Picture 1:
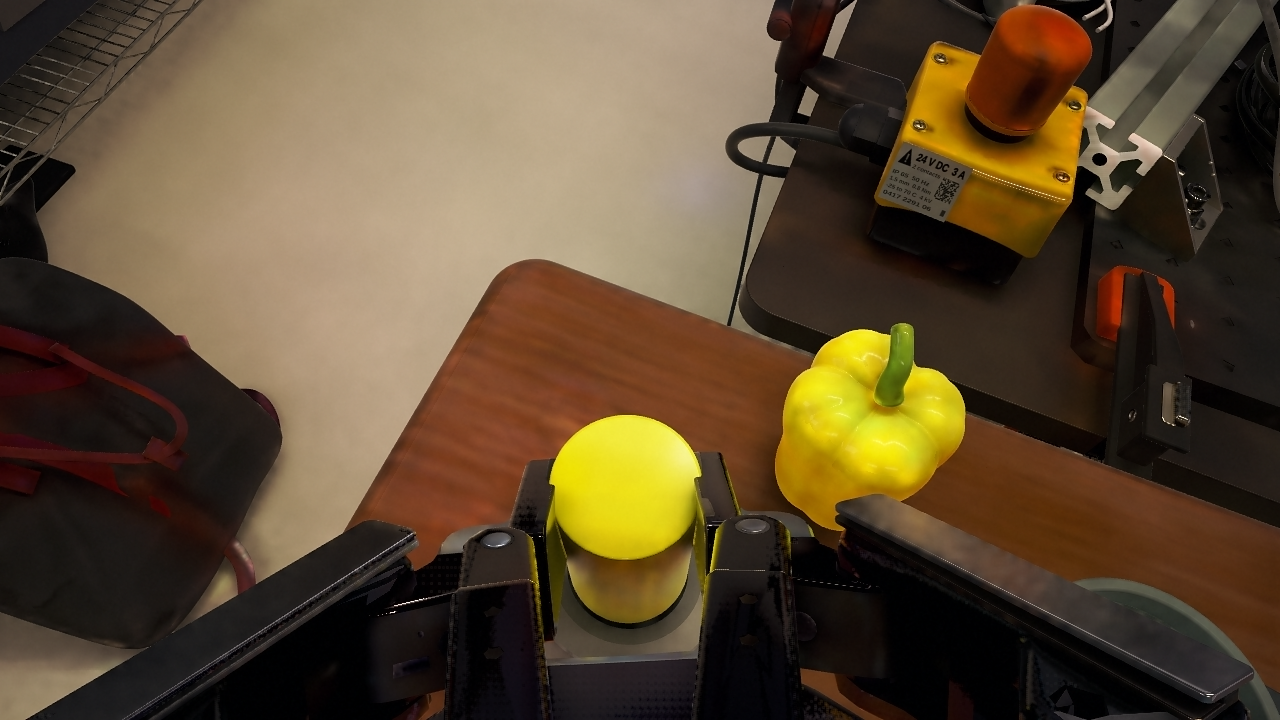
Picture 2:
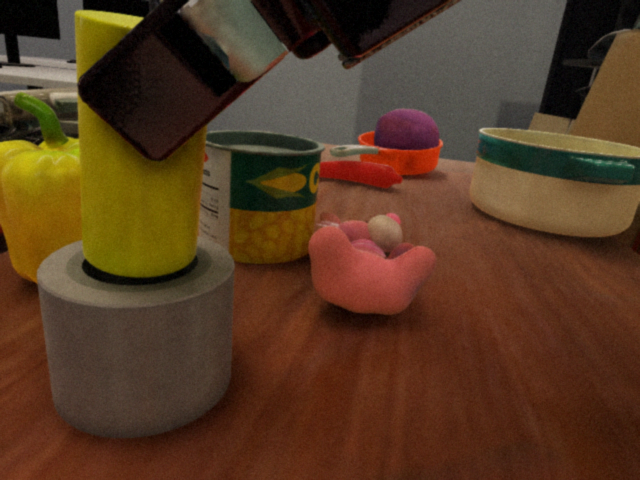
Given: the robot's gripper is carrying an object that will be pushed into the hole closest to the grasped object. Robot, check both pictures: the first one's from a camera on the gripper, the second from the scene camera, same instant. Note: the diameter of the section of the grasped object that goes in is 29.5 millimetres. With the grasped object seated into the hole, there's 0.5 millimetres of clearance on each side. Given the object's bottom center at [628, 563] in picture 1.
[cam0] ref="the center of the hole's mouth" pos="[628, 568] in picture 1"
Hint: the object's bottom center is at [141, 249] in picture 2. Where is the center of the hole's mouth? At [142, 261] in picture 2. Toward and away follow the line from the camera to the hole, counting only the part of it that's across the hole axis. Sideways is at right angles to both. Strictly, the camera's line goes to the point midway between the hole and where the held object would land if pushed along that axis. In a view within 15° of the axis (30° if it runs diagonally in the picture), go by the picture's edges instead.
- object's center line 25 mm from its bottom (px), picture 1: [627, 534]
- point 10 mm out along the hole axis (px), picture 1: [632, 554]
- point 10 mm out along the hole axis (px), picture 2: [140, 227]
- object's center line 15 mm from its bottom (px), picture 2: [142, 200]
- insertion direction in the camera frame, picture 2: [-0.10, 0.93, 0.35]
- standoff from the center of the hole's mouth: 3.6 mm
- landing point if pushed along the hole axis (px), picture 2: [142, 261]
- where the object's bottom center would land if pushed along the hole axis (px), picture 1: [627, 568]

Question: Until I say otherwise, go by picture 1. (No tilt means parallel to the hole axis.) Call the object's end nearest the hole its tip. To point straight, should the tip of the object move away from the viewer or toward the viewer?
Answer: toward

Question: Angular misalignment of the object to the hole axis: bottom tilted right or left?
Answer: right

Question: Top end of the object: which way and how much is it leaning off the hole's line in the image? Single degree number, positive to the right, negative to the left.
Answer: -5°

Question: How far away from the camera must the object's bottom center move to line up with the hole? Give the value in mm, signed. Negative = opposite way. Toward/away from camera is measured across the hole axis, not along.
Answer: 0.1

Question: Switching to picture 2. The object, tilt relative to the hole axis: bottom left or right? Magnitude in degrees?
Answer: 3° left

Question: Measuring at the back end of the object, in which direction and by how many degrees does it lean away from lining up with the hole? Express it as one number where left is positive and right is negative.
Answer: -3°
